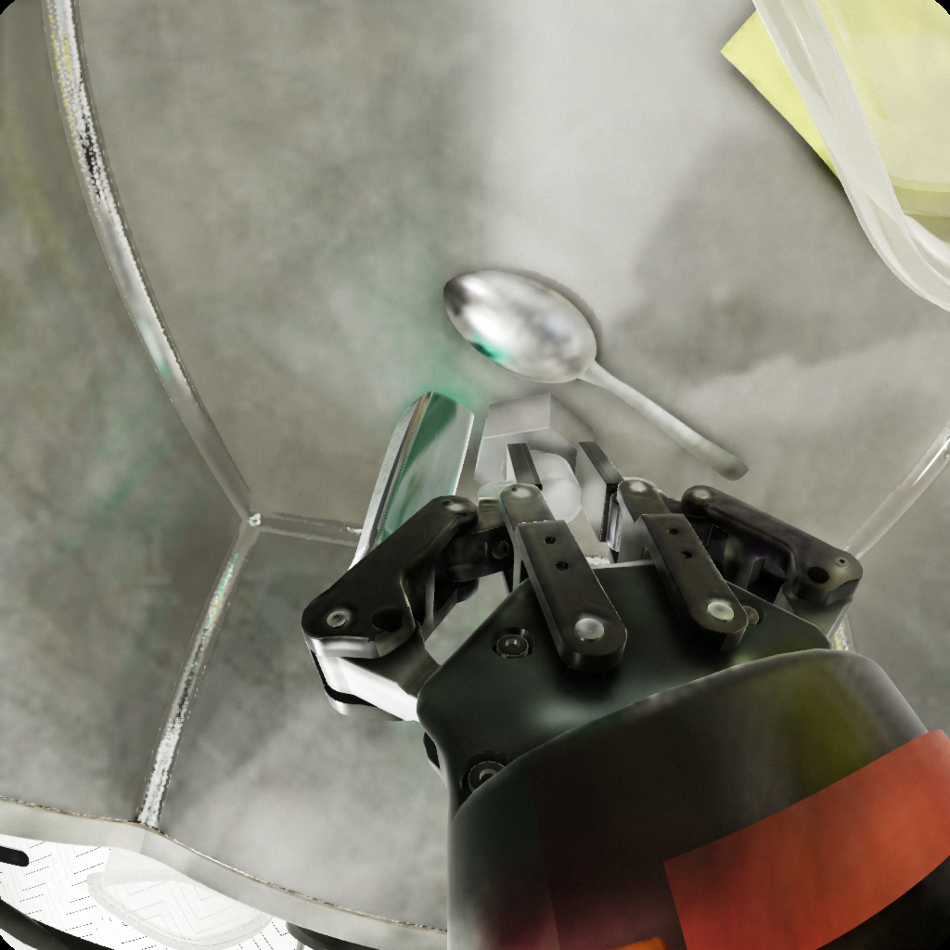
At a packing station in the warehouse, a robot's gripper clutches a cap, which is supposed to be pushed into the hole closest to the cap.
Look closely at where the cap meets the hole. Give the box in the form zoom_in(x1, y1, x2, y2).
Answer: zoom_in(450, 390, 630, 570)
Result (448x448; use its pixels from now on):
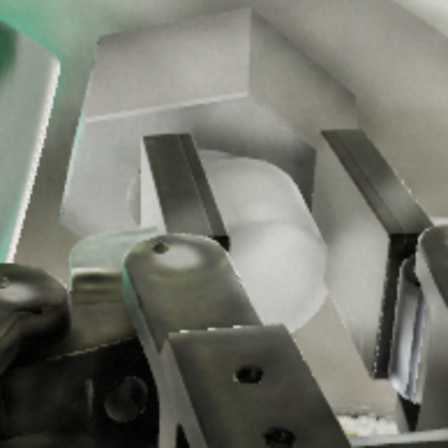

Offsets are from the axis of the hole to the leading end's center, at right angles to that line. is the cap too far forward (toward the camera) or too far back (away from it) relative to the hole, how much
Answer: too far forward, 1.4 mm

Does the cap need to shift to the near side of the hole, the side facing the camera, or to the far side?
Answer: far

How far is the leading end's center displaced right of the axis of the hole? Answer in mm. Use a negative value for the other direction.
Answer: 4.8

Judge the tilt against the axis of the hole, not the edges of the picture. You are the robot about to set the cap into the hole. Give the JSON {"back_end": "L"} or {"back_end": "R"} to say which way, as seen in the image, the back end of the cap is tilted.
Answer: {"back_end": "R"}

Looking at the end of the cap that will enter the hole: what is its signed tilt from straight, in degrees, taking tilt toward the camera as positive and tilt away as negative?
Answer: -17.4°

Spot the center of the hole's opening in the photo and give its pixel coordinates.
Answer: (204,204)

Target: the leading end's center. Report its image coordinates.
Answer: (232,221)

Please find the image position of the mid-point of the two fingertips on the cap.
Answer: (248,202)

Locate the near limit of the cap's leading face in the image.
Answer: (232,157)

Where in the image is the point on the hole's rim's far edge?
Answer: (201,253)

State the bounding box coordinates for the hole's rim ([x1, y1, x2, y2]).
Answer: [126, 150, 282, 253]

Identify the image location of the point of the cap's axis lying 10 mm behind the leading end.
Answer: (247,255)

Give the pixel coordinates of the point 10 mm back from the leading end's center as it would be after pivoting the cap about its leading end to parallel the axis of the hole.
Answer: (230,270)

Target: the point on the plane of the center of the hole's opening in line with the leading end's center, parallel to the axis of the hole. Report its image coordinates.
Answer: (234,200)

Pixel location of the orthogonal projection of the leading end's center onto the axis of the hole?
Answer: (203,224)

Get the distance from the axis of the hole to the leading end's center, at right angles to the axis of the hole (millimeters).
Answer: 5.0 mm
